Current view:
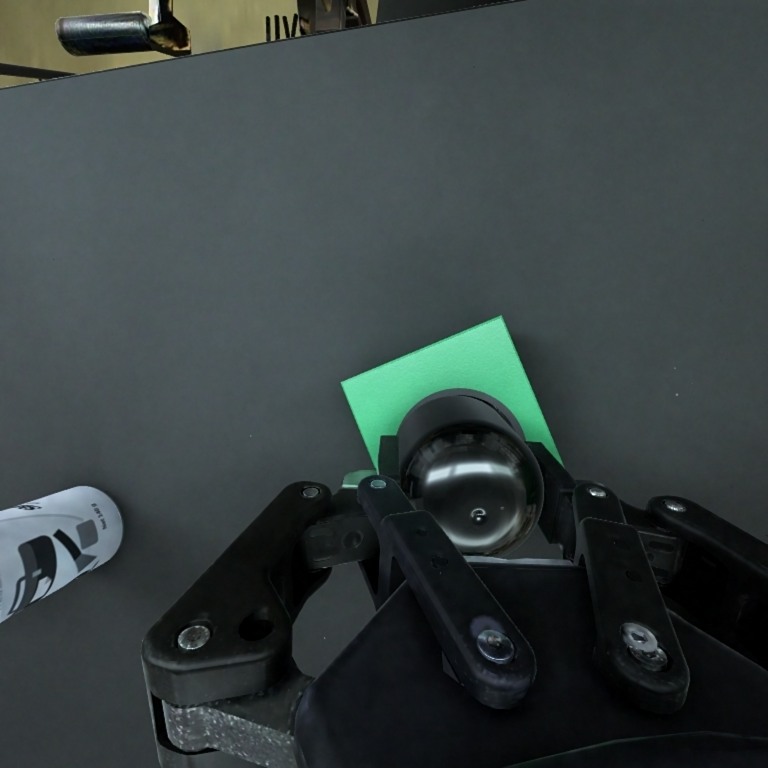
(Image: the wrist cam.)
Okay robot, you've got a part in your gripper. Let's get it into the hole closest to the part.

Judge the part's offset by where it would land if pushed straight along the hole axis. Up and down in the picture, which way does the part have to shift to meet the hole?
Down
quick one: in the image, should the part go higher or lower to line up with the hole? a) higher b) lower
b
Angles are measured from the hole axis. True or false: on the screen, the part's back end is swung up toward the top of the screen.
False
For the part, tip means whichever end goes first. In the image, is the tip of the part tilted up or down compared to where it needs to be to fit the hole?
up
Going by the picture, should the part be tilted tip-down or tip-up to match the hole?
tip-down
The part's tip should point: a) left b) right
b
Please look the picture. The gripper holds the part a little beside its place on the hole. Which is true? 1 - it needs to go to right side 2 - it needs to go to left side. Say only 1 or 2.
1
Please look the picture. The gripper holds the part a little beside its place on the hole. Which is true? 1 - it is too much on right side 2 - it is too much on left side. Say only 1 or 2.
2
